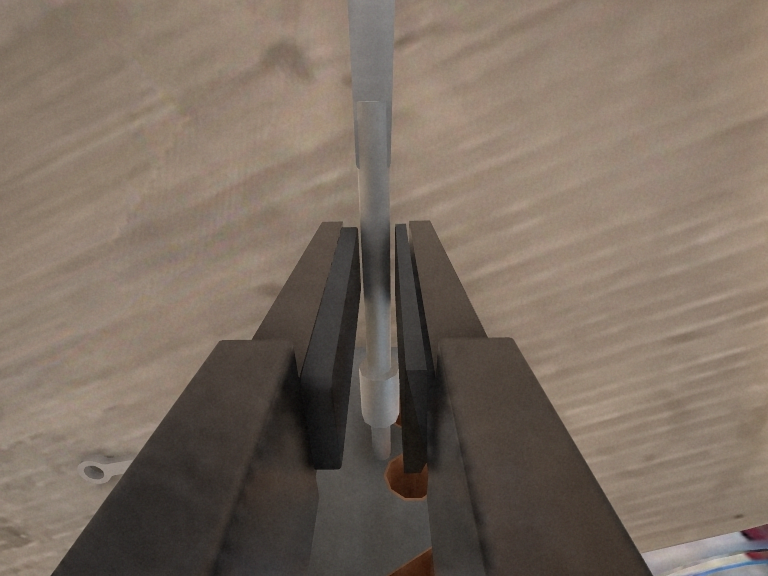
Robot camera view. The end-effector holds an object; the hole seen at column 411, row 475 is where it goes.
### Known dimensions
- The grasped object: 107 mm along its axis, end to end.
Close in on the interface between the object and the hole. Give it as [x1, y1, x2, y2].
[240, 330, 480, 570]
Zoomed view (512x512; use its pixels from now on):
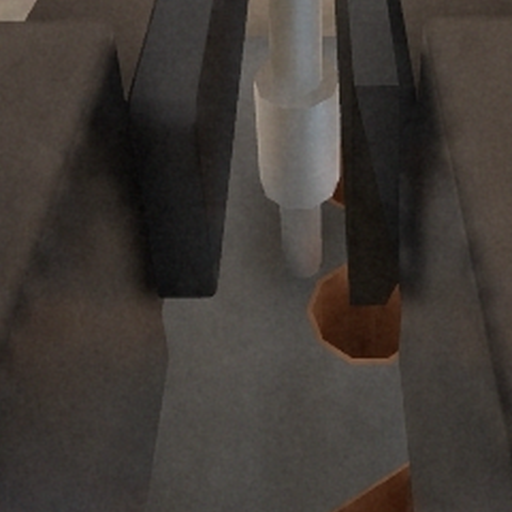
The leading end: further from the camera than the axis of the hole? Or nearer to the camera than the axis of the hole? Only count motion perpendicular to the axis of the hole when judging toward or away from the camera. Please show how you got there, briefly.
Leading end at (302, 261), hole at (366, 310)
Gap along the axis ≈ 1.4 mm
Pushed straight in, it lands at (302, 269)
Its miss has a component of 38.6 px further from the camera
Scale that way ≈ 6.9 px/mm
Offset = 38.6 / 6.9 = 5.6 mm
So: further
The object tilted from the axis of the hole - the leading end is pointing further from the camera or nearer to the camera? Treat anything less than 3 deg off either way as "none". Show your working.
If it were straight, the object would be seen about 42° from end-on
It's seen about 36° from end-on
Its rear end leans 42 - 36 = 6° nearer to the camera, so its leading end points further from the camera
So: further
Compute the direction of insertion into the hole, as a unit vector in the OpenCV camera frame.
[0.00, 0.91, 0.41]
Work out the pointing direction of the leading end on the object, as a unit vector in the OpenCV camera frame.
[0.01, 0.87, 0.50]
